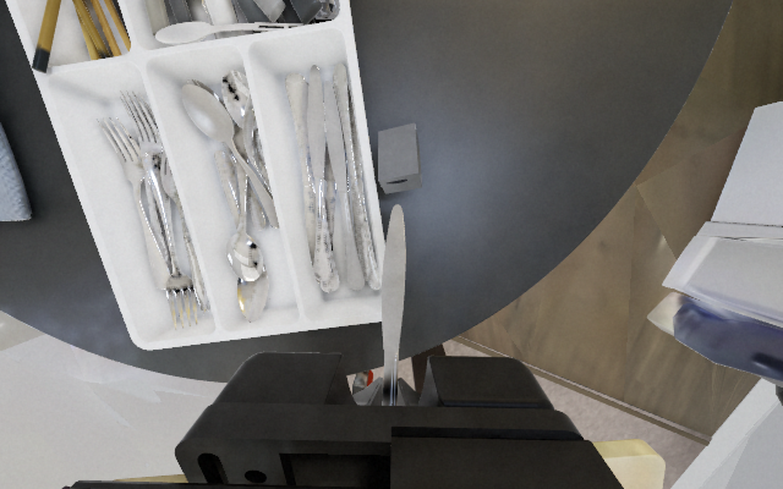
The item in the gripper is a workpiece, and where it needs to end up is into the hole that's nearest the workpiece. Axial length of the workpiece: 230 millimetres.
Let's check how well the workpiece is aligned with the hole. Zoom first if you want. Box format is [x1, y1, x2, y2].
[330, 140, 460, 270]
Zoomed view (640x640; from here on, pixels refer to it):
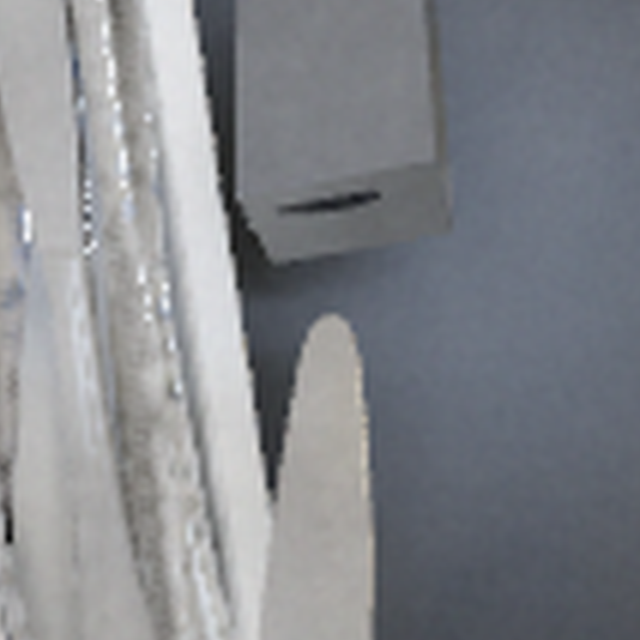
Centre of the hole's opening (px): (328, 205)
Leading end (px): (330, 316)
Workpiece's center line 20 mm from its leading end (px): (326, 421)
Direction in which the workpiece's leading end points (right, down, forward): [0.04, -0.93, 0.37]
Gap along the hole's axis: 18.8 mm
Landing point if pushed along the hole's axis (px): (327, 224)
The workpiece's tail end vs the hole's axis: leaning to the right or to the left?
Left
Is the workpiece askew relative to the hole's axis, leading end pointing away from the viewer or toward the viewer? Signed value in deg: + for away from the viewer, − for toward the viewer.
0
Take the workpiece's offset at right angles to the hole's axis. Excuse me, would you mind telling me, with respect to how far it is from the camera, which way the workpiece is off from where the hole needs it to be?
Too far from the camera
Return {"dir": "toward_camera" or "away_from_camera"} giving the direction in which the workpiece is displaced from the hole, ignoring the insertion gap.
{"dir": "away_from_camera"}
